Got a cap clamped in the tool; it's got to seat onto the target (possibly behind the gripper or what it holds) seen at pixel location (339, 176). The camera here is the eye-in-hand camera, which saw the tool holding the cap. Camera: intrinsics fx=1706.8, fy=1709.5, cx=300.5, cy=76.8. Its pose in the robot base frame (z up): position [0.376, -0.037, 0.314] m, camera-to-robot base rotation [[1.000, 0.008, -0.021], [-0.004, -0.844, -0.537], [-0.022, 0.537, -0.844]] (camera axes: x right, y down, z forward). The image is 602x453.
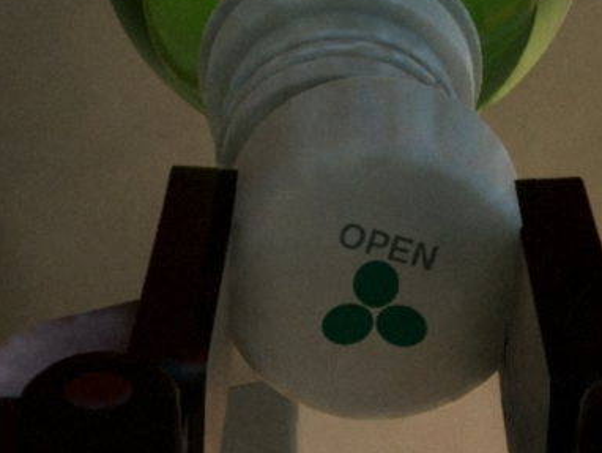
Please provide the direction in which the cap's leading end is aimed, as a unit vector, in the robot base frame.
[0.01, -0.18, -0.98]
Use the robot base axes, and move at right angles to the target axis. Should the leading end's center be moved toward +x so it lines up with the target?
No
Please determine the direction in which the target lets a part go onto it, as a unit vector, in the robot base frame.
[0.00, 0.00, -1.00]
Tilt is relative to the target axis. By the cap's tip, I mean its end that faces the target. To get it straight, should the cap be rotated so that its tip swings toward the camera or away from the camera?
Toward the camera
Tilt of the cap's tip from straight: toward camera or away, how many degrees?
Away, 10°
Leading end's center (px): (373, 207)
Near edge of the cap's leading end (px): (372, 71)
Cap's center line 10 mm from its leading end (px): (374, 254)
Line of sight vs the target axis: 36°
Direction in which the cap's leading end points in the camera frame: [0.03, -0.38, 0.93]
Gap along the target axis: 5.4 mm
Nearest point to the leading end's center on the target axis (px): (339, 207)
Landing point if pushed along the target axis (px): (372, 176)
